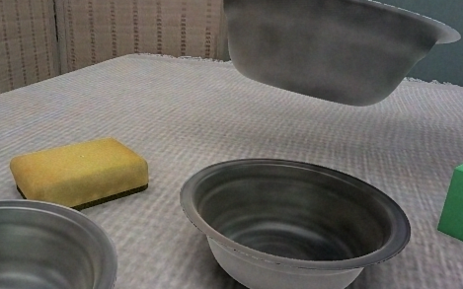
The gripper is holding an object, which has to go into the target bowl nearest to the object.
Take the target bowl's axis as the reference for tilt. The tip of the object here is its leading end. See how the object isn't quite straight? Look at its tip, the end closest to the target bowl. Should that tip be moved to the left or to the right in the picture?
Right
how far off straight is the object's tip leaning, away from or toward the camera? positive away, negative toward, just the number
-10°
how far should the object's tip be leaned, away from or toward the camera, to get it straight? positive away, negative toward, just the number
+10°
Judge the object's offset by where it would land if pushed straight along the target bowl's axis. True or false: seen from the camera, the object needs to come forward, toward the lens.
True
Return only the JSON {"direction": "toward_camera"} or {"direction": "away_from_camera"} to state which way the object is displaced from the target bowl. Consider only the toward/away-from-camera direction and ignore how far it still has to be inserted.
{"direction": "away_from_camera"}
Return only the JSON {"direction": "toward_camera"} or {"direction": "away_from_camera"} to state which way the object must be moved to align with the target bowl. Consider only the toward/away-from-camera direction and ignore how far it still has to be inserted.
{"direction": "toward_camera"}
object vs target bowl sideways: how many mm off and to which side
1.9 mm, left
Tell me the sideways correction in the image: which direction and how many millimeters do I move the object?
Right, 1.9 mm
